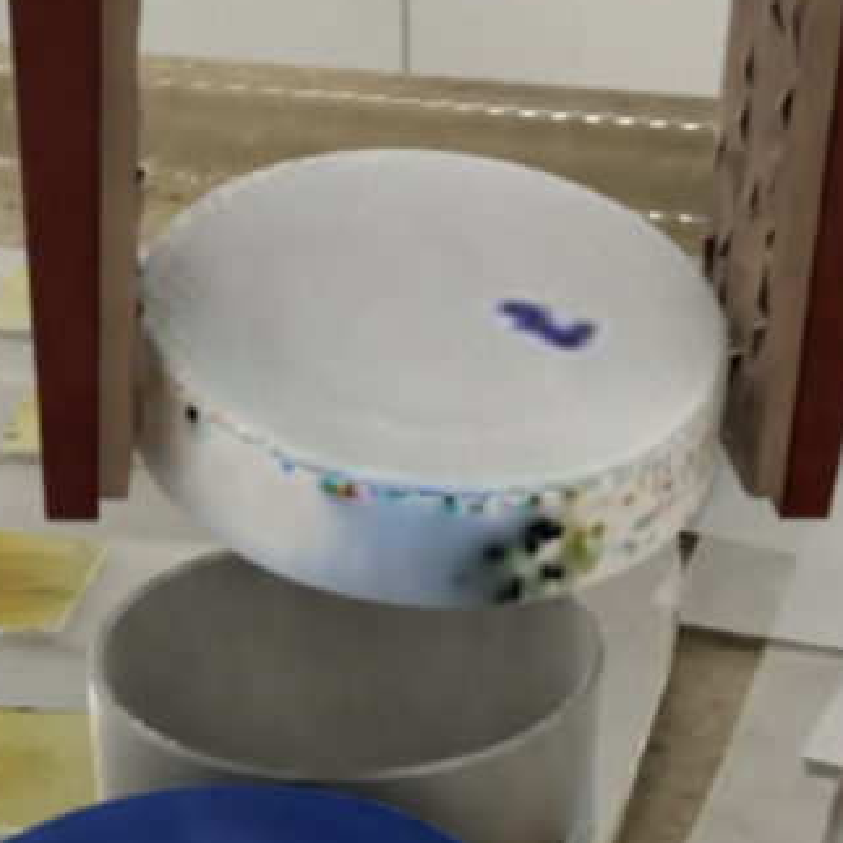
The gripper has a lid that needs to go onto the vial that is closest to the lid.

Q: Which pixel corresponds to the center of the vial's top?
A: [347, 642]

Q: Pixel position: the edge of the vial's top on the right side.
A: [605, 637]

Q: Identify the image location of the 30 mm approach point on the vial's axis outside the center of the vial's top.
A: [337, 269]

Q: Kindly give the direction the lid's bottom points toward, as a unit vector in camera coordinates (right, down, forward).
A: [-0.12, 0.75, 0.65]

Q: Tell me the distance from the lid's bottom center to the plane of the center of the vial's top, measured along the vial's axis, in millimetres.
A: 17.9 mm

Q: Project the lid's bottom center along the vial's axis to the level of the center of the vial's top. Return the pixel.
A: [426, 632]

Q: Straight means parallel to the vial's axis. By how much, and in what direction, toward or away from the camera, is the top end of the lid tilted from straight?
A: 13° toward the camera

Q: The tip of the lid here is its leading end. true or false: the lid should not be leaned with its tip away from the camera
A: true

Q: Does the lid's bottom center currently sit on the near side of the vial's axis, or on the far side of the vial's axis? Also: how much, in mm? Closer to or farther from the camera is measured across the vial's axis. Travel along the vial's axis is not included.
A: Far side, 1.3 mm

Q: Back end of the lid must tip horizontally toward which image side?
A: Left

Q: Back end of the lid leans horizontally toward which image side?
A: Right

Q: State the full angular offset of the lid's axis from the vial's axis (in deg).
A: 14°
